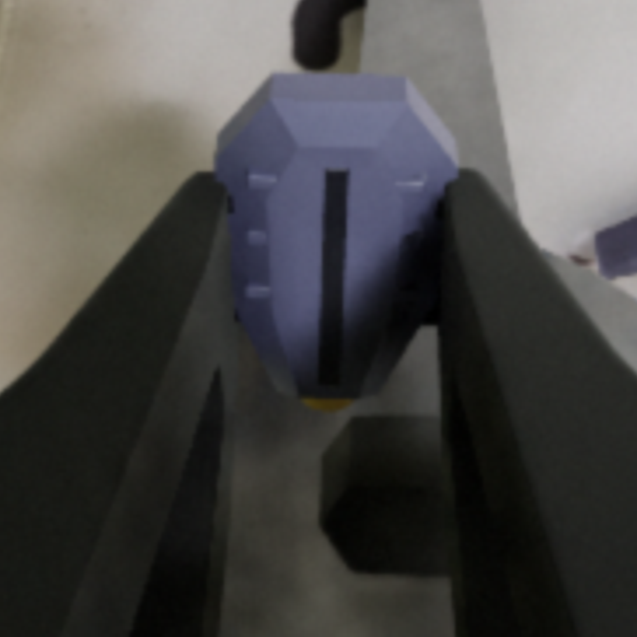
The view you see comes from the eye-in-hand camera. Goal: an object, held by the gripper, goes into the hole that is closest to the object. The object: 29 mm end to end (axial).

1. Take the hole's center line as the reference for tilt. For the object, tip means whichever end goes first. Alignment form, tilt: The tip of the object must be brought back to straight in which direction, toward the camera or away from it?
The tip must be brought back 18° away from the camera.
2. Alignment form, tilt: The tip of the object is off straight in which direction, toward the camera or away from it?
The tip is off straight by 18° toward the camera.
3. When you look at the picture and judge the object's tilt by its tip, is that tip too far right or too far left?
The tip is too far right.
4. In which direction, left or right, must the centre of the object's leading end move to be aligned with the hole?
Right
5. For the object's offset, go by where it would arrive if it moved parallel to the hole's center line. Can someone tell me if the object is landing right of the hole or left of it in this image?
It's landing left of it.
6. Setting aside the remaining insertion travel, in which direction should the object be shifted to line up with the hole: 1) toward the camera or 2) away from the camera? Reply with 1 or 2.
2
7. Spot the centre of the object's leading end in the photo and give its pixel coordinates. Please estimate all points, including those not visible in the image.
(327, 391)
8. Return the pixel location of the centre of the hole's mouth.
(444, 492)
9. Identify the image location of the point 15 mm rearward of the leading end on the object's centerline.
(333, 240)
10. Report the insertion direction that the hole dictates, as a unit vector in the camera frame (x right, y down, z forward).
[-0.05, 0.71, 0.71]
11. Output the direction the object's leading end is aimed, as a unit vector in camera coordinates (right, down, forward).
[-0.04, 0.89, 0.45]
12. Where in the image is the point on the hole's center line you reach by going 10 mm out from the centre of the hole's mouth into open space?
(453, 436)
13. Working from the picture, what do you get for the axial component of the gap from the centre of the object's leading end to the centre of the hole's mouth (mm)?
17.1
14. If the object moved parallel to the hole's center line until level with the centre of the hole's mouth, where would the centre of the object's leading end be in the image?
(323, 491)
